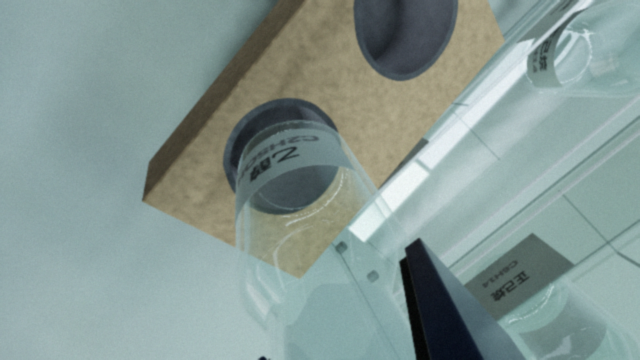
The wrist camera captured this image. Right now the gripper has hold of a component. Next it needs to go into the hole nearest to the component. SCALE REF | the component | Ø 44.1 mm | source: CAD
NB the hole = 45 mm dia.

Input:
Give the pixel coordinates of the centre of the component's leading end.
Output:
(296, 171)
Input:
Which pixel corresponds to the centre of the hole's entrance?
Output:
(287, 160)
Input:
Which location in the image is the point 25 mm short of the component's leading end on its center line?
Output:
(307, 211)
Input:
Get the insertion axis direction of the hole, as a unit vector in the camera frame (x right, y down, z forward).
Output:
[-0.39, -0.39, 0.83]
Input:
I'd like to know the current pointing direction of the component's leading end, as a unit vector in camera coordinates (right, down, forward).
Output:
[-0.21, -0.52, 0.83]
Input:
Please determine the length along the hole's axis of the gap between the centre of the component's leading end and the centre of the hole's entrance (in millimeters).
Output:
10.6 mm
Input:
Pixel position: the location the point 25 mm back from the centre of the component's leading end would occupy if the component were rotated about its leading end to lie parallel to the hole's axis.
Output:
(322, 201)
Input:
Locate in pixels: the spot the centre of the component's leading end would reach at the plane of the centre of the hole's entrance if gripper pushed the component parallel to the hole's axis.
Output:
(287, 162)
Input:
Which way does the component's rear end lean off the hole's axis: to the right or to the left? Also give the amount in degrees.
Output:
left, 10.7 degrees
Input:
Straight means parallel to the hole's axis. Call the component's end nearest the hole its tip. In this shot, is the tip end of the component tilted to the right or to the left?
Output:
It's tilted to the right.
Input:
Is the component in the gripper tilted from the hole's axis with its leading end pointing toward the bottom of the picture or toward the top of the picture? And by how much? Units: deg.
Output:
up, 6.9 degrees
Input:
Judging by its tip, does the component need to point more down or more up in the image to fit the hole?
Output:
down
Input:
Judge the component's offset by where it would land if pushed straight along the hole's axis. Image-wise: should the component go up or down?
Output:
Up
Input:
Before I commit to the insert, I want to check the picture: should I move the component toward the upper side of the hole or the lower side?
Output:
Move it toward the upper side in the picture.
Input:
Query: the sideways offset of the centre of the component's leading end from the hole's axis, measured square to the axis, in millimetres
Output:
0.8 mm
